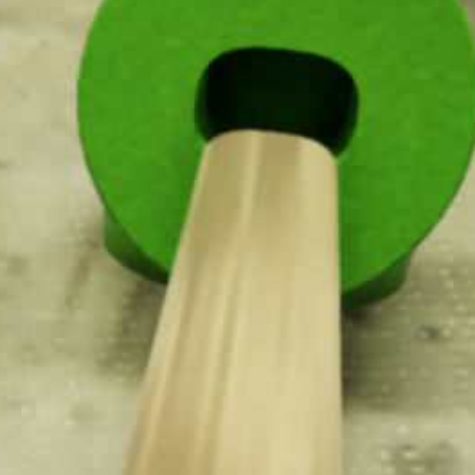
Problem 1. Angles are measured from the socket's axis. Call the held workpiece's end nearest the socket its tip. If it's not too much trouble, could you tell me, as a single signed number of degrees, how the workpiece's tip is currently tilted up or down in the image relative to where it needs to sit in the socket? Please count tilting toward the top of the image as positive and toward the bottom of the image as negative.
+9°
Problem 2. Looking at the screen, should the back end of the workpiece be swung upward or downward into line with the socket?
upward
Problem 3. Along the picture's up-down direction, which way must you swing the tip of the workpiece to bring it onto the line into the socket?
Downward
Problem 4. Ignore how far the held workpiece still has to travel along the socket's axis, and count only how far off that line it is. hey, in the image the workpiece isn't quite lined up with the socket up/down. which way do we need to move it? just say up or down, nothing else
up
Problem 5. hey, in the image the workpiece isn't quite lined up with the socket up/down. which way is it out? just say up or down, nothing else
down
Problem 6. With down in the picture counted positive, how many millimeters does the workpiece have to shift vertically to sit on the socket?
-9.6 mm
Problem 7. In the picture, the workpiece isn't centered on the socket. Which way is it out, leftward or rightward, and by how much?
Leftward, 0.9 mm
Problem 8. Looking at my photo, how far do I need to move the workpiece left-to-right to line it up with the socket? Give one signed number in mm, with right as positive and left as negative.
+0.9 mm
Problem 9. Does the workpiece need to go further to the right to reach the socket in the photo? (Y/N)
Y
